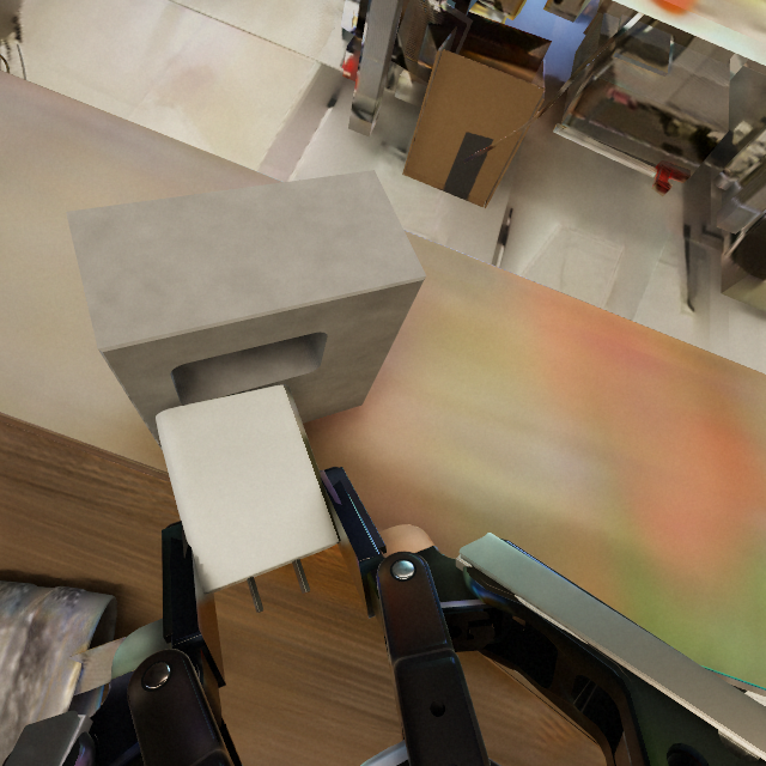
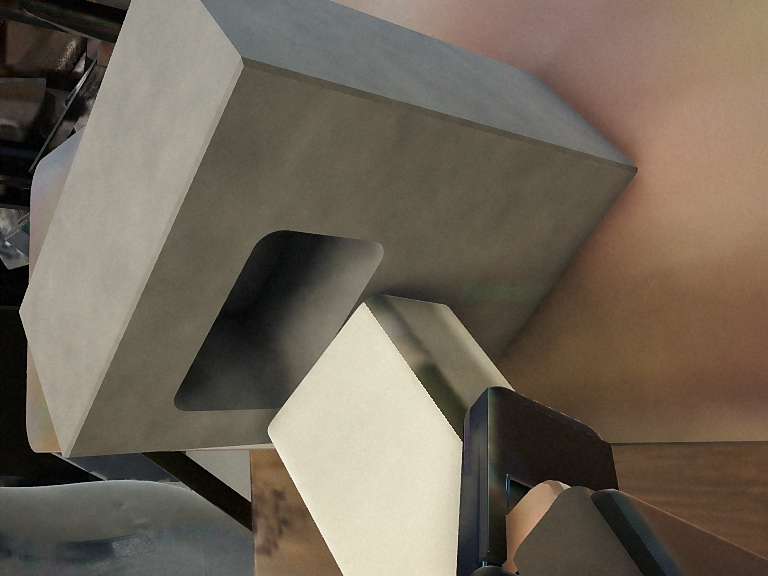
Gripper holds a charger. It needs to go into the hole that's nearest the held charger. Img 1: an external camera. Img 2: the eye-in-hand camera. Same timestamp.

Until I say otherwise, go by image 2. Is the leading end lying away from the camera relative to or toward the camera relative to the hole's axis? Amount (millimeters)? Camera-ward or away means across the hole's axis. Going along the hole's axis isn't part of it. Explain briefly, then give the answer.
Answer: Image 2: leading end at (356, 369), hole at (278, 328)
Image 1: leading end at (224, 409), hole at (253, 369)
Let g be the gap along the axis, d the offset away from image 2's camera, and s the offset to the right in image 2
s ≈ 8.2 mm
In image 2 it looks 13.8 mm out along the axis: 0.79 g + 0.61 d - 0.02 s = 13.8
In image 1 it looks -11.8 mm across the axis (right is positive): -0.76 d + 0.65 s = -11.8
Solving: g = 0.3 mm, d = 22.5 mm
Final answer: 22.5 mm away

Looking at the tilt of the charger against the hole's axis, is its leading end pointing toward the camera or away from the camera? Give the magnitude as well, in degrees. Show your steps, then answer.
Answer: Leading end at (356, 369)
30 mm back along its center line: (438, 497)
If it were straight, that would be at (436, 497)
The difference has a component of 1.6 px away from the camera
At about 2.39 px/mm, that's 1.6 / 2.39 = 0.7 mm
Its rear end leans asin(0.7 / 30) = 1° that way, so its leading end points toward the camera
Final answer: 1° toward

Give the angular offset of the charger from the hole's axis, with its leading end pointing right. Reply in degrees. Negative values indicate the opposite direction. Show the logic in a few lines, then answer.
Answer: Leading end at (356, 369)
30 mm back along its center line: (438, 497)
If it were straight, that would be at (436, 497)
The difference has a component of 2.5 px right
At about 5.98 px/mm, that's 2.5 / 5.98 = 0.4 mm
Its rear end leans asin(0.4 / 30) = 1° that way, so its leading end points left
Final answer: -1

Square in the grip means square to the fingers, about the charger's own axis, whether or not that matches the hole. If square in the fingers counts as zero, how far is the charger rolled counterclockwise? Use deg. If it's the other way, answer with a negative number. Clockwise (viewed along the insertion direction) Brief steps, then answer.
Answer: Across its leading end, its midline runs from (306, 435) to (412, 295)
Square in the fingers, that would run from (318, 435) to (400, 294)
So it's rolled about 9° clockwise
Final answer: -9

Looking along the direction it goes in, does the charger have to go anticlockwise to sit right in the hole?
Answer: Yes

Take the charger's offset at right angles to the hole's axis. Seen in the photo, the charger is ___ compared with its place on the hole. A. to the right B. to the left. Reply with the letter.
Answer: A
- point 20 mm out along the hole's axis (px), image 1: (276, 437)
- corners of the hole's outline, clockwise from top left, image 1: (166, 368), (329, 328), (319, 370), (182, 407)
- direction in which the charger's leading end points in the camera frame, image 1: [-0.36, -0.89, 0.28]
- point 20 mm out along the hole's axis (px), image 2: (329, 419)
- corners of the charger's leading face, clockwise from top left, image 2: (366, 288), (453, 302), (349, 435), (258, 436)
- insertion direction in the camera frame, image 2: [-0.46, -0.66, 0.59]
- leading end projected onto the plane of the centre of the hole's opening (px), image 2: (355, 367)
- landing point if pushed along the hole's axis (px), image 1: (223, 408)
